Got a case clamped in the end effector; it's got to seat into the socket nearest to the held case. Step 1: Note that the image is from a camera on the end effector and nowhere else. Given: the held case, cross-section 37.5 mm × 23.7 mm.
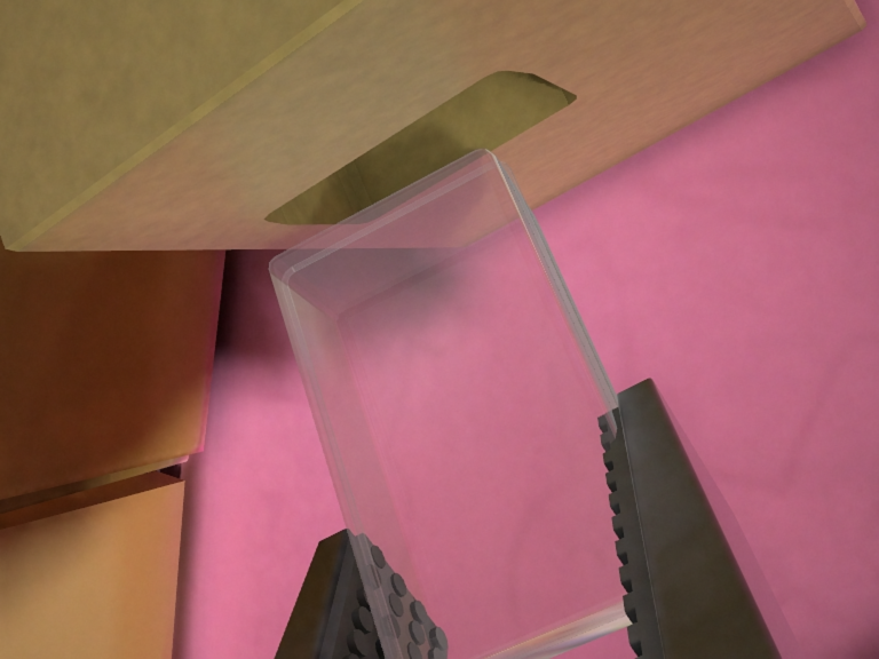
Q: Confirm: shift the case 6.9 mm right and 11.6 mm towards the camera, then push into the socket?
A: No. Swing the case's back end 18.6 degrees away from the camera, pivoting on its leading end. Twist it 15.6 degrees counterclockwise, as seen from its back end. Then make that move, and push it straight in.

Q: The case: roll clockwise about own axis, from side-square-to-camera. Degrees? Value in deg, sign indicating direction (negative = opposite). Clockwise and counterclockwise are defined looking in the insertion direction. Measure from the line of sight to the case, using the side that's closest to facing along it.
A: -12.7

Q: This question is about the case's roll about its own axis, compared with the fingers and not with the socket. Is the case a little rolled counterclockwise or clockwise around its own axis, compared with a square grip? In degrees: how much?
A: 5.2 degrees clockwise
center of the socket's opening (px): (423, 157)
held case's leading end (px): (401, 229)
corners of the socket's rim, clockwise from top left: (253, 223), (504, 64), (586, 94), (363, 226)
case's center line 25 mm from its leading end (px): (456, 374)
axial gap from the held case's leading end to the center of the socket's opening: 5.3 mm
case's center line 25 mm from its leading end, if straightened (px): (467, 384)
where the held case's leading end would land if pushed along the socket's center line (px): (388, 197)
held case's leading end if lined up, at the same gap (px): (438, 192)
